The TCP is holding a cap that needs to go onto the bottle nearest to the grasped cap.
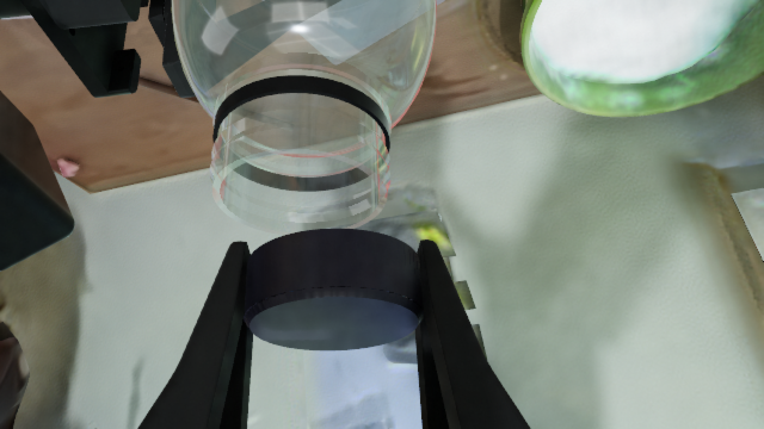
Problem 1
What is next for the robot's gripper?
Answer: Move the cap 7.6 mm left and 14.3 mm toward the camera. Then guide it straight on.
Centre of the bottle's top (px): (300, 198)
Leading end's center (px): (334, 267)
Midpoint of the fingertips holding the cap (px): (334, 250)
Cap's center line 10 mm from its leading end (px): (334, 309)
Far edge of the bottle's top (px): (302, 236)
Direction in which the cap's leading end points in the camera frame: [-0.05, -0.88, 0.48]
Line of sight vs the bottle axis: 60°
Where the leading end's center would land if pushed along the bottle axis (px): (334, 230)
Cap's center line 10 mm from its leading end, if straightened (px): (333, 309)
